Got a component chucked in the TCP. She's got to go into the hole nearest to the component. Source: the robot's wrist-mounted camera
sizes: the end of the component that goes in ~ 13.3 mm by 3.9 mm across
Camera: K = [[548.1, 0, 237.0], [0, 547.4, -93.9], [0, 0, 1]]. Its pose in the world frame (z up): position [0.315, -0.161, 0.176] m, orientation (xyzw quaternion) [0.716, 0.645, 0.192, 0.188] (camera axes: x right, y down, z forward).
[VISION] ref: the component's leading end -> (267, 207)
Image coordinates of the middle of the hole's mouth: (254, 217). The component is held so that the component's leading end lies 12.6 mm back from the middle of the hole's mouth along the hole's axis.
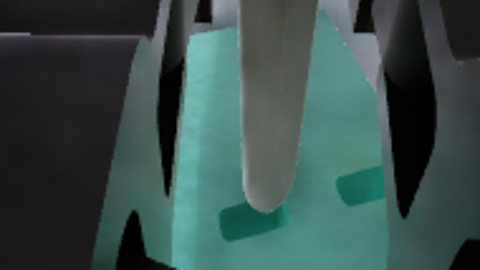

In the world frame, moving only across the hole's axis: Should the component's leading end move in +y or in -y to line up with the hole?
-y
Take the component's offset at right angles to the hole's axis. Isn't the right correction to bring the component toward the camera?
No
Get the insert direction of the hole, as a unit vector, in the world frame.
[1.00, -0.10, 0.00]
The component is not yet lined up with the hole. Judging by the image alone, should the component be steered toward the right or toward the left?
Toward the left
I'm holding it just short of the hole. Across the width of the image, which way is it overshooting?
To the right.
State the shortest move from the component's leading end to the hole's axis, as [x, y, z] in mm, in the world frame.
[-0.3, -2.6, -4.8]
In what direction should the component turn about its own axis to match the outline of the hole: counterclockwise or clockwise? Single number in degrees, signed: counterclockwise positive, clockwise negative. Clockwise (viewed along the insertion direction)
-3.5
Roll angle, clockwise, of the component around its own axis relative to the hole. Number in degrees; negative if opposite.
-3.5
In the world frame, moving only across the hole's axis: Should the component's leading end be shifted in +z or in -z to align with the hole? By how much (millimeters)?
-z, 4.8 mm
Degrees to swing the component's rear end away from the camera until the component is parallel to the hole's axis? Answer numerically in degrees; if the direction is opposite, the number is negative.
-2.2
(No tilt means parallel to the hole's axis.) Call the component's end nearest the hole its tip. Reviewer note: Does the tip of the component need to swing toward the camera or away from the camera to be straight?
The tip needs to swing 2.2° away from the camera.
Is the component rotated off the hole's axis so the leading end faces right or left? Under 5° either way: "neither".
neither
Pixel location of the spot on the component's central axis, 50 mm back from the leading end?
(274, 50)
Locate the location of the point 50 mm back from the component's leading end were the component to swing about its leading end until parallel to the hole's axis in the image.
(276, 58)
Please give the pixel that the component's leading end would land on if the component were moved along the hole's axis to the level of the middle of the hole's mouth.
(265, 236)
